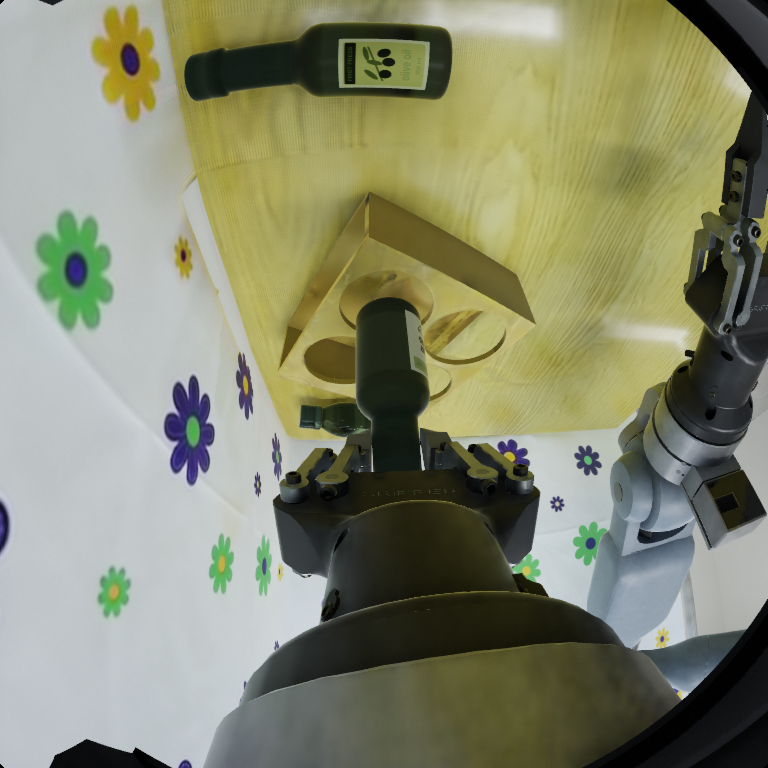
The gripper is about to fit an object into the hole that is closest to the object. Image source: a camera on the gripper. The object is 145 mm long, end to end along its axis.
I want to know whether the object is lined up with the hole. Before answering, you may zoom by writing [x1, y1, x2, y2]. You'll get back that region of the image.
[200, 150, 530, 480]
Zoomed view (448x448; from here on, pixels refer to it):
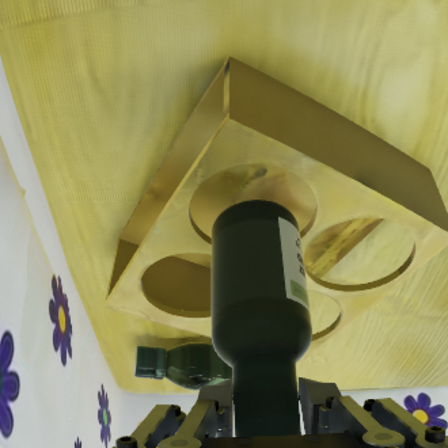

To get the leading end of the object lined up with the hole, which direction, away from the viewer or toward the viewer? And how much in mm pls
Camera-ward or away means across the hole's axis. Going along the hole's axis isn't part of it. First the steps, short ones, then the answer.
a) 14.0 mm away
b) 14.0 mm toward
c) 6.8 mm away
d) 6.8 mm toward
Leading end at [254, 225], hole at [253, 213]
Gap along the axis ≈ 2.8 mm
Pushed straight in, it lands at [254, 222]
Its miss has a component of 8.8 px away from the viewer
Scale that way ≈ 1.29 px/mm
Offset = 8.8 / 1.29 = 6.8 mm
Answer: d

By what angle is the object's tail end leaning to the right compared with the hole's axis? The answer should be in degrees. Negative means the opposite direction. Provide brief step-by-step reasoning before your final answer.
Leading end at [254, 225]
50 mm back along its center line: [259, 302]
If it were straight, that would be at [258, 301]
The difference has a component of 1.2 px to the right
At about 2.08 px/mm, that's 1.2 / 2.08 = 0.6 mm
Its tail end leans asin(0.6 / 50) = 1° that way, so its leading end points to the left
Answer: 1

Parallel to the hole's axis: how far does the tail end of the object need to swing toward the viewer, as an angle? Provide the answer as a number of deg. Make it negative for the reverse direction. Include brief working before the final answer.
Leading end at [254, 225]
50 mm back along its center line: [259, 302]
If it were straight, that would be at [258, 301]
The difference has a component of 1.3 px away from the viewer
At about 1.19 px/mm, that's 1.3 / 1.19 = 1.1 mm
Its tail end leans asin(1.1 / 50) = 1° that way, so its leading end points toward the viewer
Answer: 1

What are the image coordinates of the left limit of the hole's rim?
[188, 217]

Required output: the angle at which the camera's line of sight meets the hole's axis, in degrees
45

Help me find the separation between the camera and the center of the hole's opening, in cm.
27.2 cm
